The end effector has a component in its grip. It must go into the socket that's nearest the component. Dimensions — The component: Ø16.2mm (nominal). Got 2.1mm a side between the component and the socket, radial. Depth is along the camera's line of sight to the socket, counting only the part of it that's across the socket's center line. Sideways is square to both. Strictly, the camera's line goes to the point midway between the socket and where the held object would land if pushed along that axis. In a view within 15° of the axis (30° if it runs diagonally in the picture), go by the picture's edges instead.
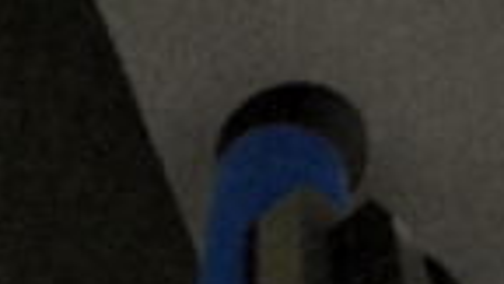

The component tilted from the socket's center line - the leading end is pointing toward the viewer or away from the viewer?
Away

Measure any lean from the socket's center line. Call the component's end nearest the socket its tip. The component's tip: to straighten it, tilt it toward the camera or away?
Toward, by 5°.

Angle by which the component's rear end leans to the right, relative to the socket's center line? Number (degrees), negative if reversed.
-12

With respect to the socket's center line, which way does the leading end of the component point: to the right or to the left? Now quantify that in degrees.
12° right

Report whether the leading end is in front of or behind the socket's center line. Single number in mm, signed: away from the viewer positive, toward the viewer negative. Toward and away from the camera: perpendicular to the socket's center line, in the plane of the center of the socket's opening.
-3.0
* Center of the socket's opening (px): [292, 155]
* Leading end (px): [281, 182]
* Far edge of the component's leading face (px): [305, 236]
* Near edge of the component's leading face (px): [256, 125]
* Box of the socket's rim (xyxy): [213, 82, 369, 225]
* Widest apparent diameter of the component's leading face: 133 px
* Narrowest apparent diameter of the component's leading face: 118 px
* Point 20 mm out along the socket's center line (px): [328, 231]
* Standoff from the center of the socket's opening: 10.3 mm
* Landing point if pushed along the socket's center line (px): [265, 145]
